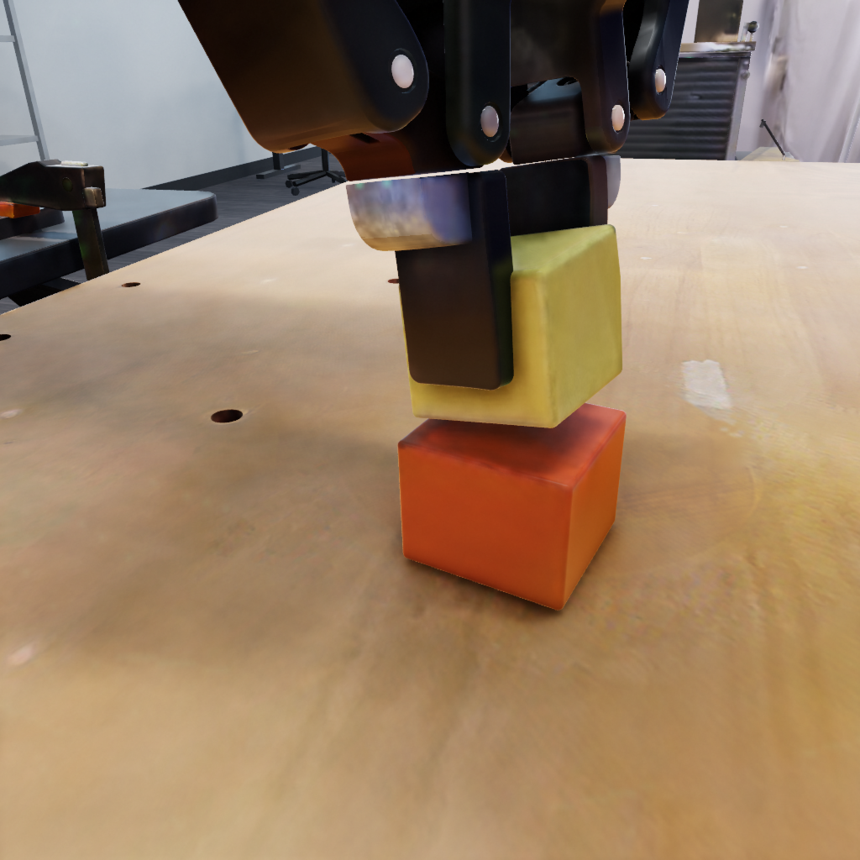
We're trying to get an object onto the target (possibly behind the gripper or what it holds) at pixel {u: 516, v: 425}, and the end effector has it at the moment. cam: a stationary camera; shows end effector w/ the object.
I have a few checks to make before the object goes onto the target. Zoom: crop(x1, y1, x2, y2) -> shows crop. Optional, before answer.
crop(310, 260, 690, 640)
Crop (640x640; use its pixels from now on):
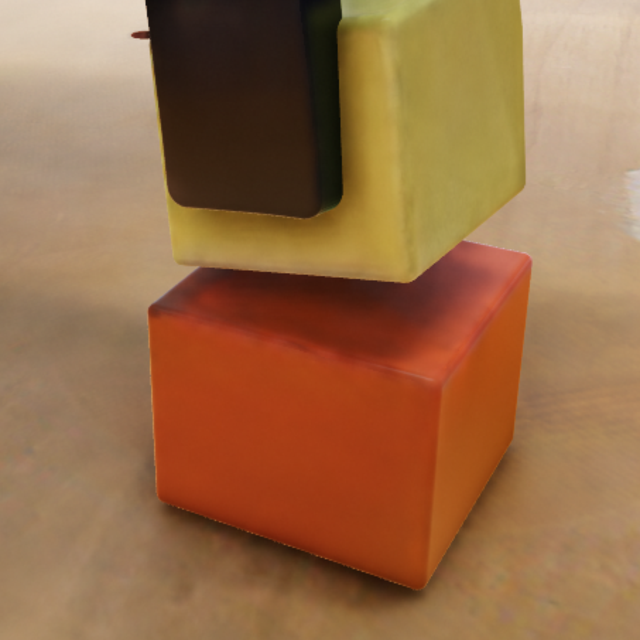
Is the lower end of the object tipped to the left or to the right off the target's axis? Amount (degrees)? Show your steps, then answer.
Lower end at (351, 228)
10 mm back along its center line: (337, 150)
If it were straight, that would be at (355, 151)
The difference has a component of 17.9 px to the left
At about 8.51 px/mm, that's 17.9 / 8.51 = 2.1 mm
Its back end leans asin(2.1 / 10) = 12° that way, so its lower end points to the right
Answer: right, 12 degrees
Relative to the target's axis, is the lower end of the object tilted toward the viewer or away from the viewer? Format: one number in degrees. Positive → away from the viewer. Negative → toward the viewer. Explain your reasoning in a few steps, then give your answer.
If it were straight, the object would be seen about 66° from end-on
It's seen about 71° from end-on
Its back end leans 71 - 66 = 5° away from the viewer, so its lower end points toward the viewer
Answer: -5
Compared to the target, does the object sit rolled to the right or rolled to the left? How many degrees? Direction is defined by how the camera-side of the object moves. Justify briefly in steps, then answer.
Across its lower end, its midline runs from (242, 223) to (477, 234)
Matched to the target, that would run from (231, 231) to (487, 225)
So it's rolled about 9° to the left
Answer: left, 9 degrees
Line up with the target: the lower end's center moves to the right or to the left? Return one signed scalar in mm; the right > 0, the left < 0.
-0.3
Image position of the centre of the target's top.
(346, 277)
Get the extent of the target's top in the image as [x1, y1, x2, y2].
[139, 198, 538, 383]
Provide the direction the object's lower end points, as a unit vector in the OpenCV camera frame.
[0.21, 0.91, 0.35]
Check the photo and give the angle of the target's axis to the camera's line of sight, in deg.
64 degrees
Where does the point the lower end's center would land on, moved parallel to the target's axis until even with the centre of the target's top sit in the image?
(349, 276)
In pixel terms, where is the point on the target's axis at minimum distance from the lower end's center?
(348, 230)
